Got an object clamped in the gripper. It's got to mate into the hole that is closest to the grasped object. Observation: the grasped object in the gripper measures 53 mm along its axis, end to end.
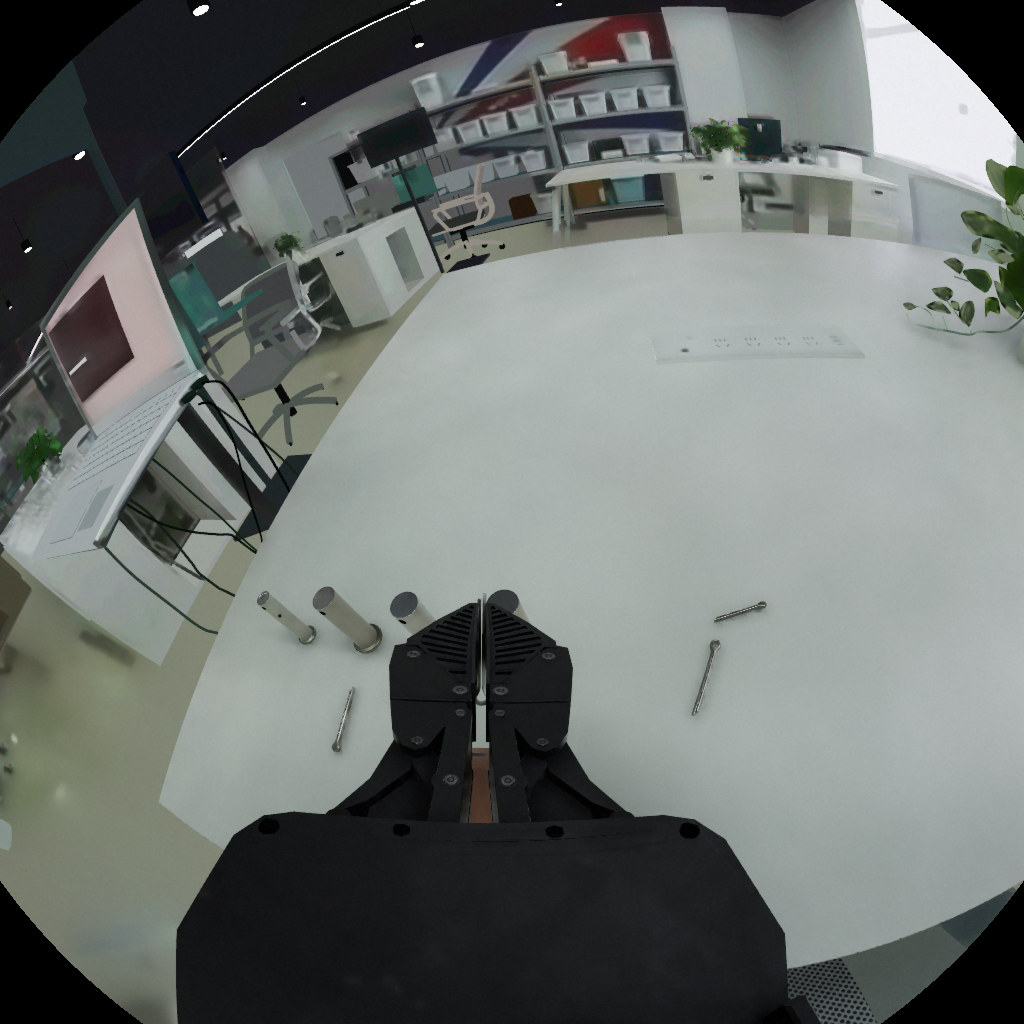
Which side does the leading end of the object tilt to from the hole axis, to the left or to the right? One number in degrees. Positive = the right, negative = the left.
0

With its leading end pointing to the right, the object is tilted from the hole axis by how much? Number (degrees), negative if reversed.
0

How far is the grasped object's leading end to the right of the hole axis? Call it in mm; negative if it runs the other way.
2.9

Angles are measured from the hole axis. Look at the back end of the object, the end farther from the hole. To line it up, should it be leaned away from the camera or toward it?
Away
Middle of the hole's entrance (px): (475,754)
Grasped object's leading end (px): (481,705)
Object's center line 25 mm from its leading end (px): (481,653)
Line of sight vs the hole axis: 72°
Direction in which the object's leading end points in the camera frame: [-0.01, 0.98, -0.18]
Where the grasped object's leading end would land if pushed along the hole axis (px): (481,755)
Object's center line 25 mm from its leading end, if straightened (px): (481,653)
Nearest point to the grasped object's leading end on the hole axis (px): (475,705)
